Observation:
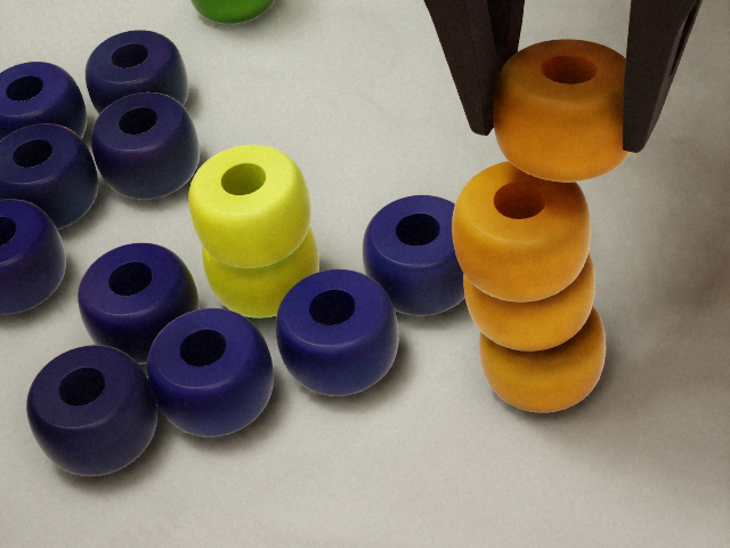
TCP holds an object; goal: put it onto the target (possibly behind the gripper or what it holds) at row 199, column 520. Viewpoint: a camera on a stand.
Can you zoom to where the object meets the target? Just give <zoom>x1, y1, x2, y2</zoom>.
<zoom>320, 0, 730, 410</zoom>
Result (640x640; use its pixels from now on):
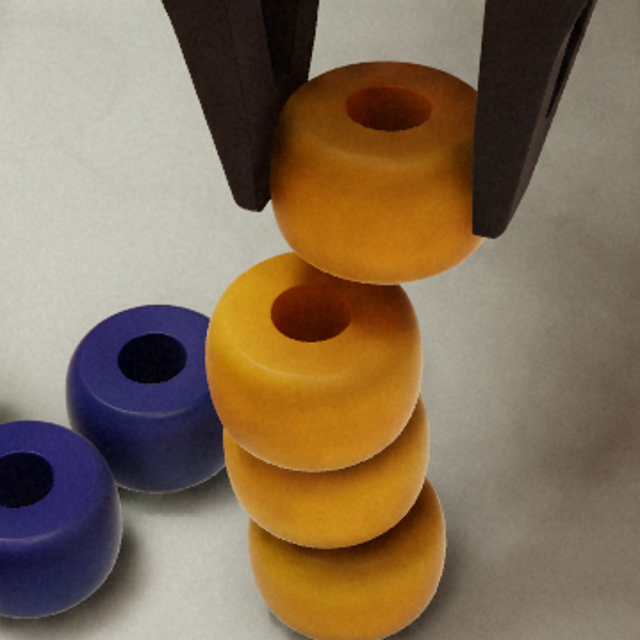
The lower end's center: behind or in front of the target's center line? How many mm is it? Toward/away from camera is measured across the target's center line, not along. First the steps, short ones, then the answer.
Lower end at [380, 232], target at [312, 311]
Gap along the axis ≈ 8.4 mm
Pushed straight on, it lands at [380, 278]
Its miss has a component of 30.7 px away from the viewer
Scale that way ≈ 5.46 px/mm
Offset = 30.7 / 5.46 = 5.6 mm
Answer: behind, 5.6 mm
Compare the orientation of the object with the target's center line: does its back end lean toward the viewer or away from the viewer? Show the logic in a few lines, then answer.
If it were straight, the object would be seen about 46° from end-on
It's seen about 56° from end-on
Its back end leans 56 - 46 = 10° away from the viewer, so its lower end points toward the viewer
Answer: away
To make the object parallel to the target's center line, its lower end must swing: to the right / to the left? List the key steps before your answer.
Lower end at [380, 232]
10 mm back along its center line: [385, 166]
If it were straight, that would be at [380, 174]
The difference has a component of 4.8 px to the right
At about 8.1 px/mm, that's 4.8 / 8.1 = 0.6 mm
Its back end leans asin(0.6 / 10) = 3° that way, so its lower end points to the left
Answer: right
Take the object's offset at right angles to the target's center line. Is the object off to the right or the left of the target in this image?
The right
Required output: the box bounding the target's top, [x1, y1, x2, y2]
[216, 244, 410, 382]
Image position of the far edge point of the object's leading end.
[377, 177]
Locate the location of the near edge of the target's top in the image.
[312, 382]
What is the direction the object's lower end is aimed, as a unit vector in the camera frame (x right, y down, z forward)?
[0.04, 0.77, 0.64]
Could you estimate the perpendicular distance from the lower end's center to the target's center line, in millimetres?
10.6 mm
